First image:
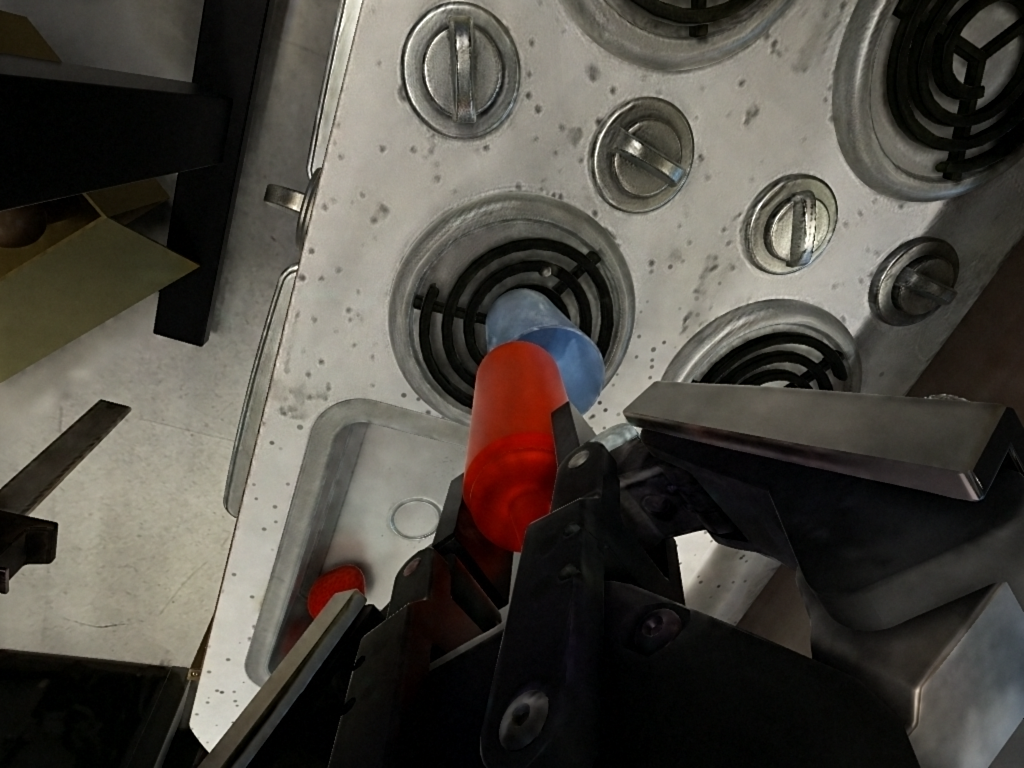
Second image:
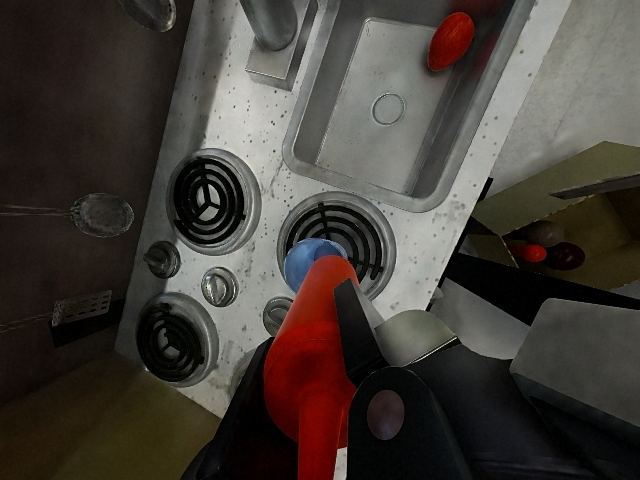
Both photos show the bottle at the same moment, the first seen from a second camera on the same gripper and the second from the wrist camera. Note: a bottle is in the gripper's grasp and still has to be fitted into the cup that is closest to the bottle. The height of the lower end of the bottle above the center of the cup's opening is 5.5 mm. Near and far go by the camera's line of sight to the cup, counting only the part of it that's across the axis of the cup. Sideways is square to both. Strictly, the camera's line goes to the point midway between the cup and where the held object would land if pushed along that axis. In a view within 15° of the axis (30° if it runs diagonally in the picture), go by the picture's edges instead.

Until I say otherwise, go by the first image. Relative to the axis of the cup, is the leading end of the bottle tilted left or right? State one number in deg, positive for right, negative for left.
5
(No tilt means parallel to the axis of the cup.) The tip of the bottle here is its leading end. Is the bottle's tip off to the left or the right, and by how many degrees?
The right, 5°
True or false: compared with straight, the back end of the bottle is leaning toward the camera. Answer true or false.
true
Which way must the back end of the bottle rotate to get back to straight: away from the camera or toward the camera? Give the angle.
Away from the camera, 7°
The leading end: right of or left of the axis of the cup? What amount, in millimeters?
left, 11.2 mm
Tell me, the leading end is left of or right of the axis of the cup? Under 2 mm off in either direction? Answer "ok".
left
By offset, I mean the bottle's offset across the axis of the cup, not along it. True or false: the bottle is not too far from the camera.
True
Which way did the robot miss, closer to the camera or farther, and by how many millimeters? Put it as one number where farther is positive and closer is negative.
-8.4 mm
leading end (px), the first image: (518, 380)
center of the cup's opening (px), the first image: (548, 380)
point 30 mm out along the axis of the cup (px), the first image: (565, 415)
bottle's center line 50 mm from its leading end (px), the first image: (523, 437)
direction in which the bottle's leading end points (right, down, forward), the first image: [-0.02, -0.36, 0.93]
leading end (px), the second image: (331, 278)
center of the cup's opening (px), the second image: (314, 270)
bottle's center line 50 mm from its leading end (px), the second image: (328, 317)
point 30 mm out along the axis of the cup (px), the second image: (301, 281)
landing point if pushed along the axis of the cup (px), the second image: (332, 276)
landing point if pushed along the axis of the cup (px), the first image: (515, 374)
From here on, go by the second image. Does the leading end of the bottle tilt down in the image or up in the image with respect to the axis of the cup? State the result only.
up
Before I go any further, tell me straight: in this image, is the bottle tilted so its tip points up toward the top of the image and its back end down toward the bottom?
Yes
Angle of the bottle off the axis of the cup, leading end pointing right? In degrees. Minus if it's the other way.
-7
